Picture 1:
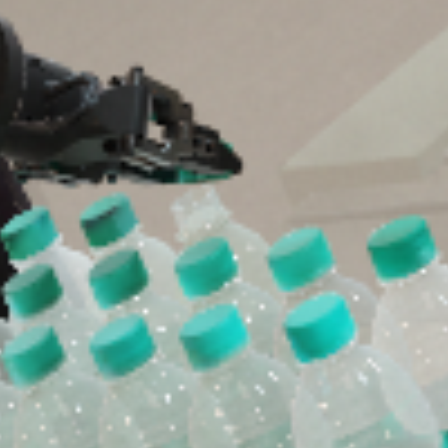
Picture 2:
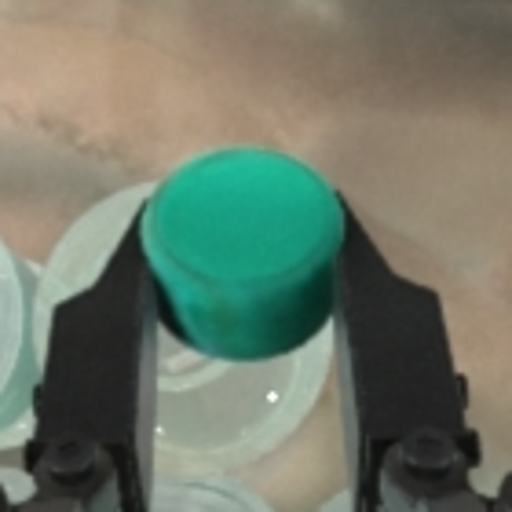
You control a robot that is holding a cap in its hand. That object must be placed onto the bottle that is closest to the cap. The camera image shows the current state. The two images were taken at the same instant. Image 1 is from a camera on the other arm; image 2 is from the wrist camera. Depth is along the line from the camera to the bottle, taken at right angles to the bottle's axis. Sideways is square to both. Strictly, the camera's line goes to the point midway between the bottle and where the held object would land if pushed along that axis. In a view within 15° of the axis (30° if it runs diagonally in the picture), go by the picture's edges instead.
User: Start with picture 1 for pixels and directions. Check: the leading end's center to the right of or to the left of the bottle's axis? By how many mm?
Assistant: Right, 9.9 mm

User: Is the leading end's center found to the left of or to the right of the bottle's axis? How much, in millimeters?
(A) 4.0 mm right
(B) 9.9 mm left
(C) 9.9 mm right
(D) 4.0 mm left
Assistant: C

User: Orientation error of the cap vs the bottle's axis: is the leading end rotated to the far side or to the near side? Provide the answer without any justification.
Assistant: Near side

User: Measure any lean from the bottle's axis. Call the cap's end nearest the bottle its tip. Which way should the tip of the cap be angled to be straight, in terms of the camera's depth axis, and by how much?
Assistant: Away from the camera, 23.9°

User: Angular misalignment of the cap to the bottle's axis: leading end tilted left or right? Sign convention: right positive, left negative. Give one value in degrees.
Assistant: -19.6

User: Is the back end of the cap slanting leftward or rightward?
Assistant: It slants rightward.
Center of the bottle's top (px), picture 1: (192, 197)
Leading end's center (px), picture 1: (205, 179)
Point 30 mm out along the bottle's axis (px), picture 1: (173, 146)
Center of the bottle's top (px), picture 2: (163, 293)
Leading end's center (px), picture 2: (244, 284)
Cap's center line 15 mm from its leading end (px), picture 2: (241, 224)
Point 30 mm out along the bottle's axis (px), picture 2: (150, 269)
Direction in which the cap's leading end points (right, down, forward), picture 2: [0.11, 0.62, 0.78]
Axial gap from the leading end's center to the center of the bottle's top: 8.7 mm
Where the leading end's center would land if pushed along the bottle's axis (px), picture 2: (243, 291)
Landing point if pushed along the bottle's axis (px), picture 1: (211, 193)

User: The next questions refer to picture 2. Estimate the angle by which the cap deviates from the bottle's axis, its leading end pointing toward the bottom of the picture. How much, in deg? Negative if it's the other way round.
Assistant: +30.5

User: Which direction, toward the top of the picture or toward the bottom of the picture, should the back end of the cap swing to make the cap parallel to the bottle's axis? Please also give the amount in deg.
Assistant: Down, 30.5°
